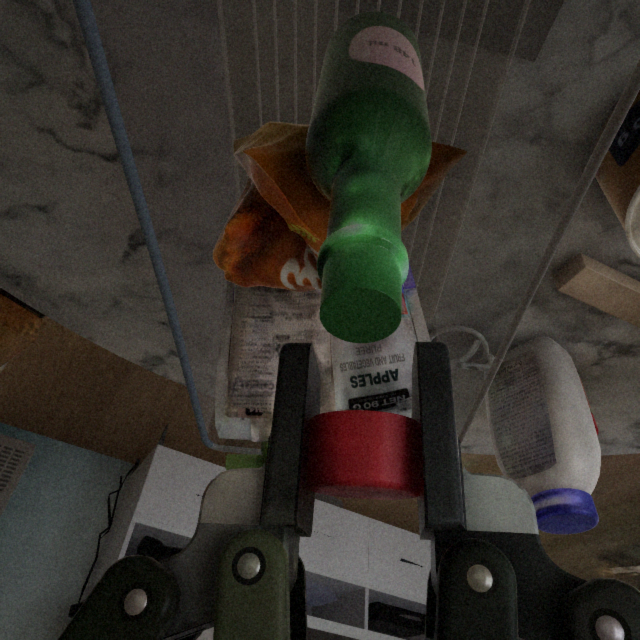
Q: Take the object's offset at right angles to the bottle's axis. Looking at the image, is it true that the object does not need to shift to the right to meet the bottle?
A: Yes
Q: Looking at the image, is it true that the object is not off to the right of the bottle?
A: No
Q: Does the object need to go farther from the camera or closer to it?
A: Closer to the camera, by 1 mm.
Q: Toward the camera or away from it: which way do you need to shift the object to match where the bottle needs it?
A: Toward
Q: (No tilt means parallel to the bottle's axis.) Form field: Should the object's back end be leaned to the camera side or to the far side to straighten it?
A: The back end should be leaned 17° to the camera side.
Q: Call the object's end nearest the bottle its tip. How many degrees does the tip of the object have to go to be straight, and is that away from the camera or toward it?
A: 17°, away from the camera
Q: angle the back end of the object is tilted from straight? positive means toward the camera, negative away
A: -17°
